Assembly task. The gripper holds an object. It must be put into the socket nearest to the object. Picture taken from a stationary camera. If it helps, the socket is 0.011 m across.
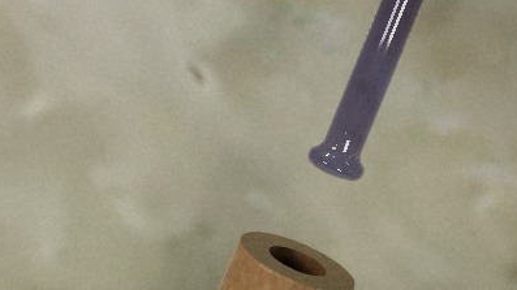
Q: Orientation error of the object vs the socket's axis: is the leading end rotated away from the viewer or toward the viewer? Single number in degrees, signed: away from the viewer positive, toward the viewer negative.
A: -1.0

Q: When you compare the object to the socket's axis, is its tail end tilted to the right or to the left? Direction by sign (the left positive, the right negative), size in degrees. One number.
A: +0.5

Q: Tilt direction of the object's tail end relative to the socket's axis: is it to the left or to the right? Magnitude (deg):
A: Left, 0.5 deg

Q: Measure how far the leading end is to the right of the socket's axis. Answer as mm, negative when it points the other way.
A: -0.4

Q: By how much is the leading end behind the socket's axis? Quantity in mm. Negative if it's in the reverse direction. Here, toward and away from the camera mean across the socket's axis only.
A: -4.5

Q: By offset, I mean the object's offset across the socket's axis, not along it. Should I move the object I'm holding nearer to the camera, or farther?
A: I should move it farther.
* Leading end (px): [332, 172]
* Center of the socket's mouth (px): [297, 260]
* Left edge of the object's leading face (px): [304, 160]
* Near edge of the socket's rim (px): [294, 269]
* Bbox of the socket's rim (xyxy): [268, 246, 326, 276]
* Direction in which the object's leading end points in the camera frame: [-0.35, 0.92, 0.17]
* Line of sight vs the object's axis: 77.5 deg
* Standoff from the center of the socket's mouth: 18.5 mm
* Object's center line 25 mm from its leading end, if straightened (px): [387, 39]
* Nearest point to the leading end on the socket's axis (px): [336, 167]
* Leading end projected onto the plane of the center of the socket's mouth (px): [292, 267]
